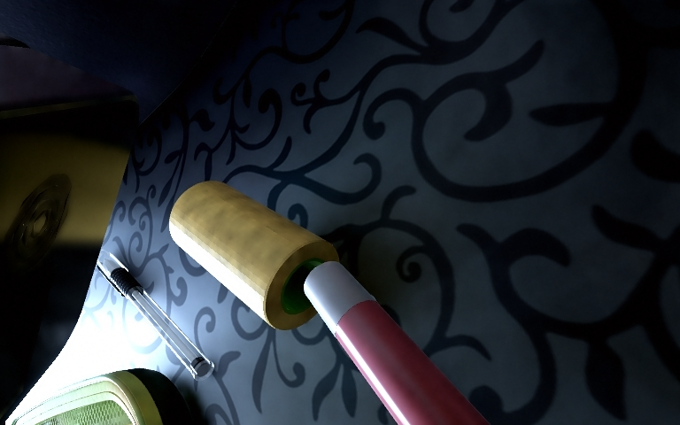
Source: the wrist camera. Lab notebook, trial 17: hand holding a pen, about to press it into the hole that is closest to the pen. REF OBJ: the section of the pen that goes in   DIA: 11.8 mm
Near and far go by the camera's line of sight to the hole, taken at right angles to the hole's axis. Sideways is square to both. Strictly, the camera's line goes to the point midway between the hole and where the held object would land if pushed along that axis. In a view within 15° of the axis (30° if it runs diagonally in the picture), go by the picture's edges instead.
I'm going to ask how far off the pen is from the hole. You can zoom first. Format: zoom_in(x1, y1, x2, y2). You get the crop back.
zoom_in(170, 105, 490, 425)
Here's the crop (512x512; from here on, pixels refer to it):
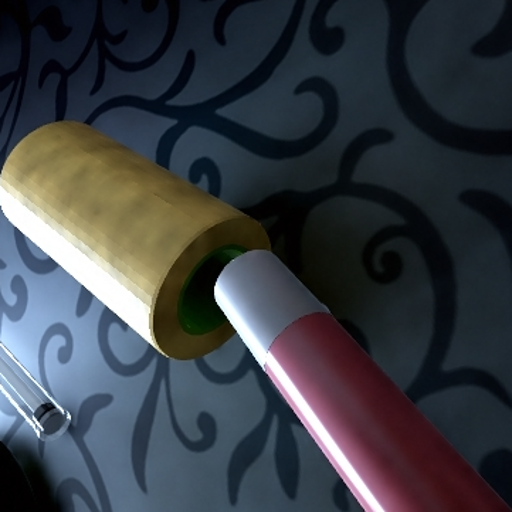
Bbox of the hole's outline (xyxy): [181, 249, 249, 330]
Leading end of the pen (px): [244, 277]
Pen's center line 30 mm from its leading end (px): [368, 429]
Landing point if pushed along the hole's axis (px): [200, 247]
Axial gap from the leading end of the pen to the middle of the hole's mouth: 10 mm
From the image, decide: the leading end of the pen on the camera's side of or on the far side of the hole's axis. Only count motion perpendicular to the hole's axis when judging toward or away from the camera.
Camera's side
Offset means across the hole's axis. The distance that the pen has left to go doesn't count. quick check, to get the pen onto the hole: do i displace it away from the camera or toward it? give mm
away from the camera, 10 mm
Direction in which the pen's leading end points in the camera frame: [-0.51, -0.45, 0.73]
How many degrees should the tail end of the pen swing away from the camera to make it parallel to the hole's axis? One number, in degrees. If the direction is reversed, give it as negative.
8
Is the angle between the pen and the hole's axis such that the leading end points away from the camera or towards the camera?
Away
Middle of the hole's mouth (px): [217, 289]
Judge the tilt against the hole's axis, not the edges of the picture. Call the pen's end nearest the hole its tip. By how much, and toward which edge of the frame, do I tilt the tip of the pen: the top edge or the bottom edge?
13° toward the bottom edge
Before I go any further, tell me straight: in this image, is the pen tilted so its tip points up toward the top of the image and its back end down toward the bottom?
Yes
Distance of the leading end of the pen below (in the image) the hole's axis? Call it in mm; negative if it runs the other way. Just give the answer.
-4
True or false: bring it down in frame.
True
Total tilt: 15°
